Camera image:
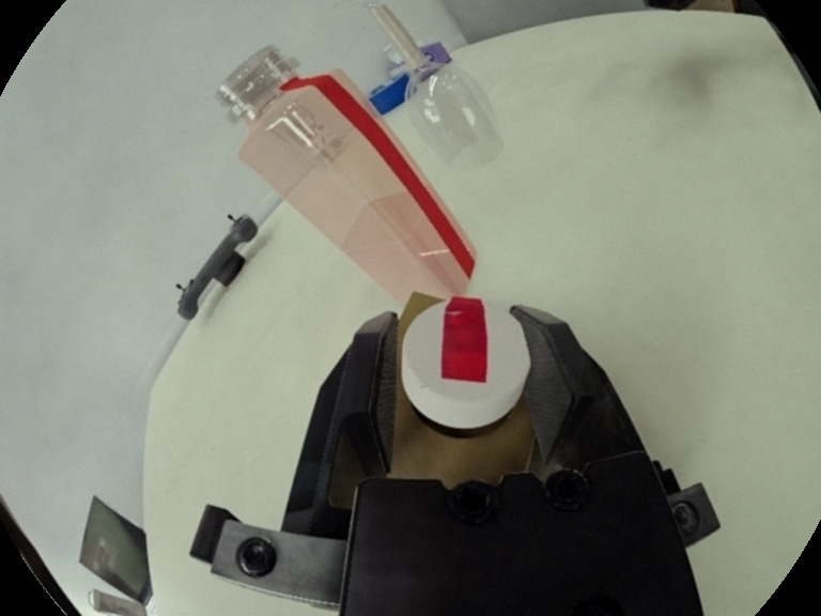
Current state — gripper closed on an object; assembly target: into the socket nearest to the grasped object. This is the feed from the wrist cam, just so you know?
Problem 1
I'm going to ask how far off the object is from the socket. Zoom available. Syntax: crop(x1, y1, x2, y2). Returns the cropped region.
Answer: crop(360, 280, 590, 510)
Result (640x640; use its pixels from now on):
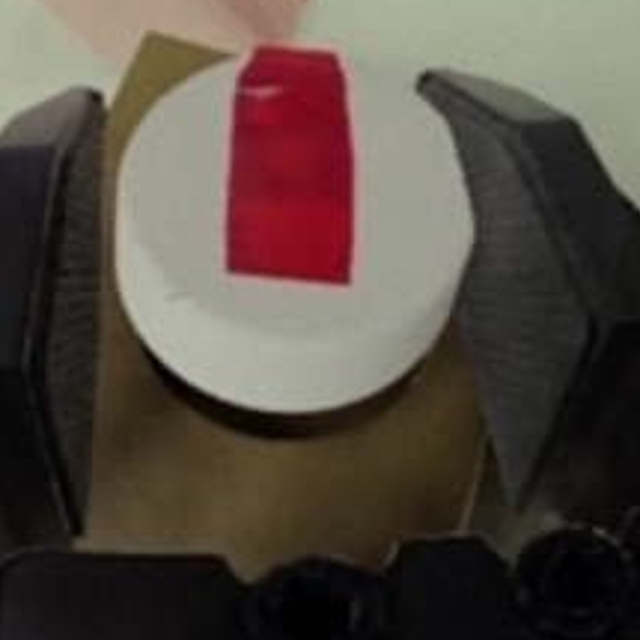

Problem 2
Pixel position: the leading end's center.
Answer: (289,249)

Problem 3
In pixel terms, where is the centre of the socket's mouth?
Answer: (290,283)

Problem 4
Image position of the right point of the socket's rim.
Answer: (447,305)

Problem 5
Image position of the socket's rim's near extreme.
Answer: (263,439)

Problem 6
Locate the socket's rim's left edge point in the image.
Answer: (134,258)

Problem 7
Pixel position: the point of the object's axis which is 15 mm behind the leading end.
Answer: (301,176)

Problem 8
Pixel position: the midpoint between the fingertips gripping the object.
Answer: (282,90)

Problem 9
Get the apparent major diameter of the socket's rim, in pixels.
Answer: 316 px

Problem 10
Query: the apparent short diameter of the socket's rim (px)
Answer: 293 px

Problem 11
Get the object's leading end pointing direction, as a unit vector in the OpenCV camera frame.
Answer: [0.06, 0.66, 0.75]

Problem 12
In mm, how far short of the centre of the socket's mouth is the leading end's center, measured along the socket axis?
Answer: 12.4 mm

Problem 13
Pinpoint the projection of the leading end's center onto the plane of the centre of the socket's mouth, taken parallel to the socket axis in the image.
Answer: (283,287)

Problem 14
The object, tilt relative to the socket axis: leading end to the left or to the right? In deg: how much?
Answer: 0°

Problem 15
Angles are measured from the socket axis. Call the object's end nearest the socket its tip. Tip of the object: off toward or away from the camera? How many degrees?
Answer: Toward, 7°

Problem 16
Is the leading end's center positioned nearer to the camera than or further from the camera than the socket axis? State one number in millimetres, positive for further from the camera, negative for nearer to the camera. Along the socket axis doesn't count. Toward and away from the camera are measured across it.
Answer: -0.7
